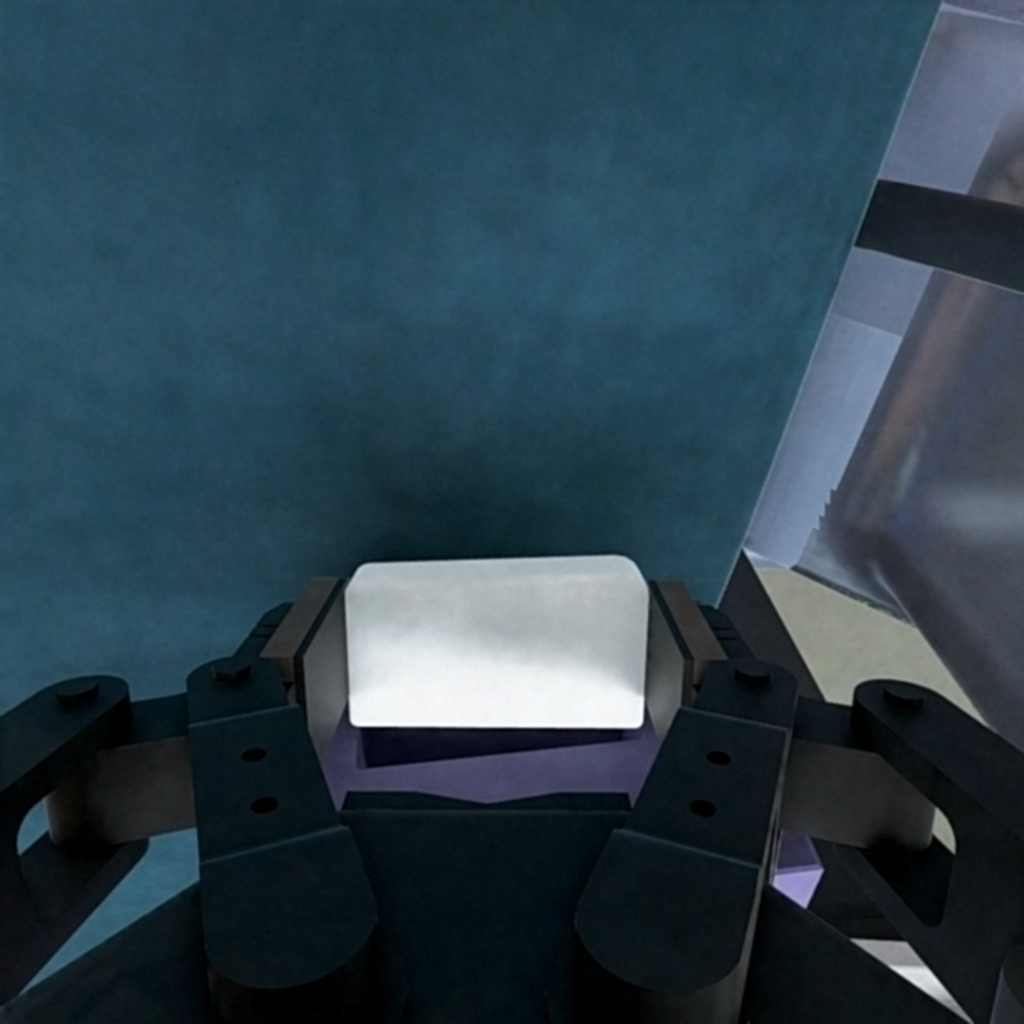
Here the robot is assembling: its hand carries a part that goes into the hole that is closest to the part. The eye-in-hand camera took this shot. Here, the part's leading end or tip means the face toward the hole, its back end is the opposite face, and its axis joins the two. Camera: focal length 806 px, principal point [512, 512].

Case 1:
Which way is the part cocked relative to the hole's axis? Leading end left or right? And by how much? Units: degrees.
Left, 1°
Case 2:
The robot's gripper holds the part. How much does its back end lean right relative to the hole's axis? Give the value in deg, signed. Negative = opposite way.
1
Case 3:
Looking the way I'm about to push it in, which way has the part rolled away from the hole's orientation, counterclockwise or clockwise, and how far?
Clockwise, 7°.
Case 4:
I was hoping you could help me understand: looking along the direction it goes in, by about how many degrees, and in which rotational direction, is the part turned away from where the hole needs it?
7° clockwise
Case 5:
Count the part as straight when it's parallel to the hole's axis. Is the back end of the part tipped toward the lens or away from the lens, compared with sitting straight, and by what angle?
Away from the lens, 24°
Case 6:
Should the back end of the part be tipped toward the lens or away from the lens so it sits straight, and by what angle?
Toward the lens, 24°
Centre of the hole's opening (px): [498, 727]
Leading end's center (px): [497, 713]
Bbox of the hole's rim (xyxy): [355, 689, 643, 770]
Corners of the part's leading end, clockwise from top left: [360, 698], [634, 699], [643, 729], [349, 727]
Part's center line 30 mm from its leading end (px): [497, 569]
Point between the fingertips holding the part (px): [497, 631]
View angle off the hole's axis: 37°
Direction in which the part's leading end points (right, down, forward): [-0.01, 0.97, 0.25]
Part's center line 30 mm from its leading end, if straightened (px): [495, 604]
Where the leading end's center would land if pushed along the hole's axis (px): [497, 730]
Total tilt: 24°
